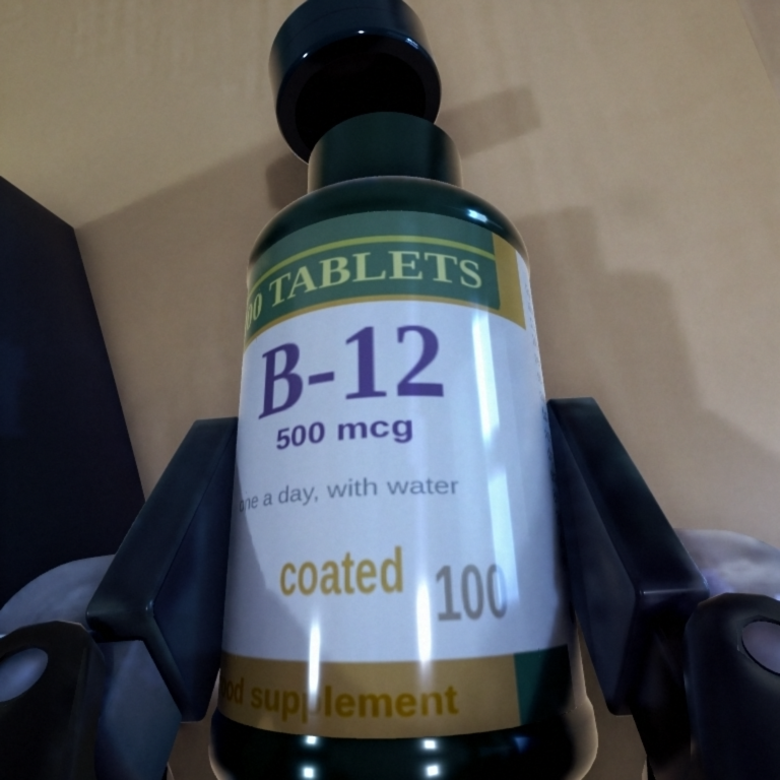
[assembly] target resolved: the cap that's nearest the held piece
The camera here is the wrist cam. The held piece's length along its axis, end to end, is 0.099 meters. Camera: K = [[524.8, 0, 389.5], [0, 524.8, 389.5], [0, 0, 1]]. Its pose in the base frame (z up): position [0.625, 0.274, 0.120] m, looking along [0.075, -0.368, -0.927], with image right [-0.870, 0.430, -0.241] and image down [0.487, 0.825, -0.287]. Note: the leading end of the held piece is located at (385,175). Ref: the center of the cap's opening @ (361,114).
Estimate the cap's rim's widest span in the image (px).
133 px
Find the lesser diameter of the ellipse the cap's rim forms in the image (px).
110 px
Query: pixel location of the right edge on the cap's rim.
(425,95)
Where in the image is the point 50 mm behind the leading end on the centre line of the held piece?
(392,411)
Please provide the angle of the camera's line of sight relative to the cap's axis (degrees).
43°
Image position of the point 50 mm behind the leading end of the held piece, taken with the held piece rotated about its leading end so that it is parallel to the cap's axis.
(444,405)
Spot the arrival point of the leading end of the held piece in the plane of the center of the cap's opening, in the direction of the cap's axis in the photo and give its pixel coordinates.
(360,81)
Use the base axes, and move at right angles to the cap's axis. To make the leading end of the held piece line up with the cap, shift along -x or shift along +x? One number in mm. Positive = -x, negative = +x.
-2.4
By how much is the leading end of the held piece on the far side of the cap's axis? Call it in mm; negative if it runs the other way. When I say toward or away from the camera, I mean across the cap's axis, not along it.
-8.6
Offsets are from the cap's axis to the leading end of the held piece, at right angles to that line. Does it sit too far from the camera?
No.
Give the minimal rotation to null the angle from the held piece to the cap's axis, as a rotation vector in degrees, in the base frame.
[-2, 1, 10]
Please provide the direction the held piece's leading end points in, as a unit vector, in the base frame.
[-0.41, -0.91, -0.04]
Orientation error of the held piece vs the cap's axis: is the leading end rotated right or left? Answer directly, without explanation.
right
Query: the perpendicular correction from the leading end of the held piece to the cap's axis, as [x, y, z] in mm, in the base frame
[2.4, -0.6, -8.4]
